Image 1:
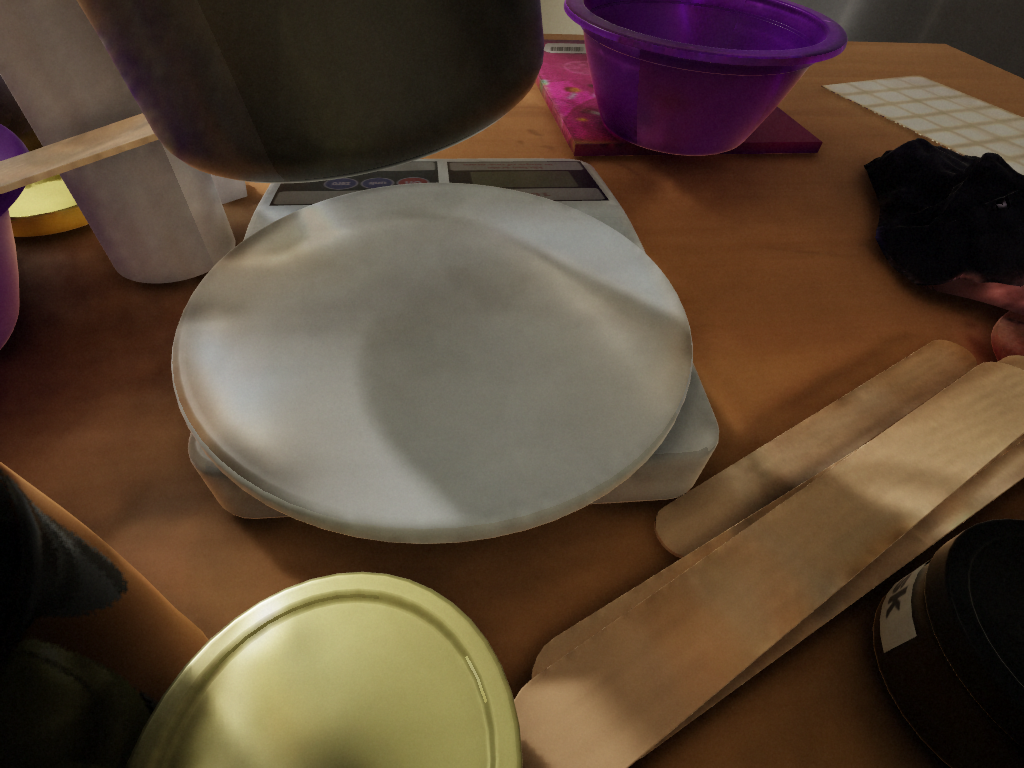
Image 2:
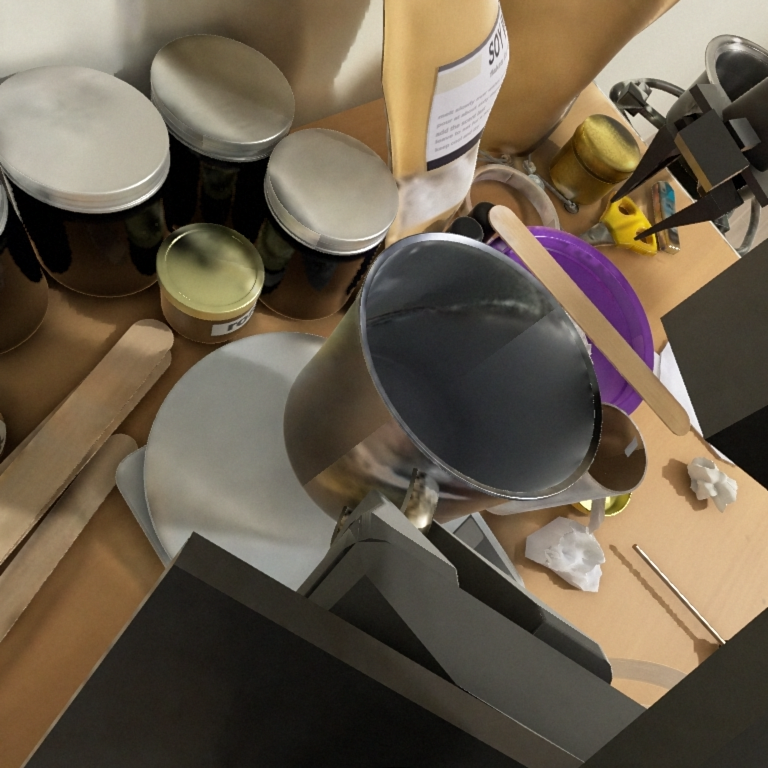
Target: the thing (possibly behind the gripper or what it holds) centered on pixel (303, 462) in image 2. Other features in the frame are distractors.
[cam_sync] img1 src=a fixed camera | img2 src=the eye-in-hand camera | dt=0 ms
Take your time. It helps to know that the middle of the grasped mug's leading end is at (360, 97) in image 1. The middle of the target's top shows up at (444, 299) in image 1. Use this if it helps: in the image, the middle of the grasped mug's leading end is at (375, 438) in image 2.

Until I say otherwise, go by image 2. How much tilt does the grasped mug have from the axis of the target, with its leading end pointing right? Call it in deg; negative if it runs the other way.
-7
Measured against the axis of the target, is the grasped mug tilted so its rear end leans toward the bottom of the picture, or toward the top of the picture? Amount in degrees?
7° up
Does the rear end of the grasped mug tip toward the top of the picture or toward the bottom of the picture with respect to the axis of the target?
up
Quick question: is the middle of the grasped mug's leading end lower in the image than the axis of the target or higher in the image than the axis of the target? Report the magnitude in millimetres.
1.9 mm higher
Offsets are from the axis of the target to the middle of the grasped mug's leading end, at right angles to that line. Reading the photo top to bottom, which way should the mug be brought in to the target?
Toward the bottom
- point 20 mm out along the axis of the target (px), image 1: (441, 243)
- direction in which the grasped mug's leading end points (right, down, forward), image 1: [0.11, 0.65, 0.75]
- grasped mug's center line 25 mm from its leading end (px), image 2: (402, 419)
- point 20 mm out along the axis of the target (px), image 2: (311, 454)
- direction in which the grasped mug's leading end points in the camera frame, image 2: [-0.47, 0.42, 0.78]
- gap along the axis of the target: 54.5 mm
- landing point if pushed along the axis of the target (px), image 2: (342, 461)
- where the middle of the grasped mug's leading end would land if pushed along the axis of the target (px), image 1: (386, 276)
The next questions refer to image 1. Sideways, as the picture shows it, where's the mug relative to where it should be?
Too far left
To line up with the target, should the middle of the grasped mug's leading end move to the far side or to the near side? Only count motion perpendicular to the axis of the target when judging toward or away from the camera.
near side
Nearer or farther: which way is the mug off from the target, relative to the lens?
Farther
